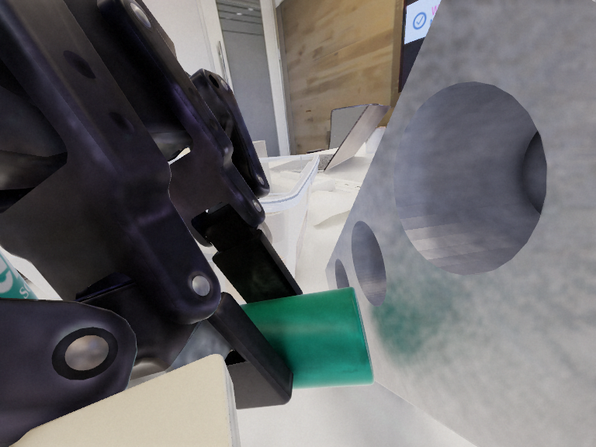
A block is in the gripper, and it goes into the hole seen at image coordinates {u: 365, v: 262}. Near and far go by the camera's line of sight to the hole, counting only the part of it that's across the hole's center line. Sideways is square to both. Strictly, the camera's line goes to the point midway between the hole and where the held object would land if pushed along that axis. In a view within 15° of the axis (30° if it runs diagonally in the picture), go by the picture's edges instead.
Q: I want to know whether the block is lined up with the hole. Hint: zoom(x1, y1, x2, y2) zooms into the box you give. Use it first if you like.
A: zoom(210, 127, 530, 447)
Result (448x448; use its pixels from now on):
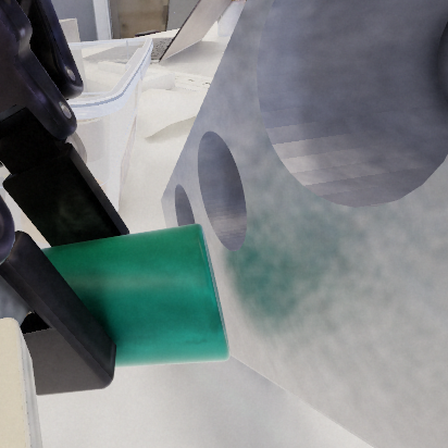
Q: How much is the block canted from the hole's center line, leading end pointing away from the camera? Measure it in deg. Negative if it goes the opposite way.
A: -17
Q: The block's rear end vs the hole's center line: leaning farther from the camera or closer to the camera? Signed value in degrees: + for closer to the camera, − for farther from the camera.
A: -17
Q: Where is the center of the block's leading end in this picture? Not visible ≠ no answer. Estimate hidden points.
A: (215, 285)
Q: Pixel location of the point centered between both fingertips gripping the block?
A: (96, 302)
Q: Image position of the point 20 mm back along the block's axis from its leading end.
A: (136, 294)
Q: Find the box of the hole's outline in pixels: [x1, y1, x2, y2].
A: [197, 131, 246, 251]
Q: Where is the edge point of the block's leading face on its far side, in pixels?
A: (215, 277)
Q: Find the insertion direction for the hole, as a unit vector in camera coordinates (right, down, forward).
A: [0.99, -0.14, 0.07]
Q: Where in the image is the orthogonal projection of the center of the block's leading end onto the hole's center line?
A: (194, 192)
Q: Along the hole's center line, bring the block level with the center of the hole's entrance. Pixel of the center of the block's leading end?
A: (240, 280)
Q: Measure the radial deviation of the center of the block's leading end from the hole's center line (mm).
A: 22.6
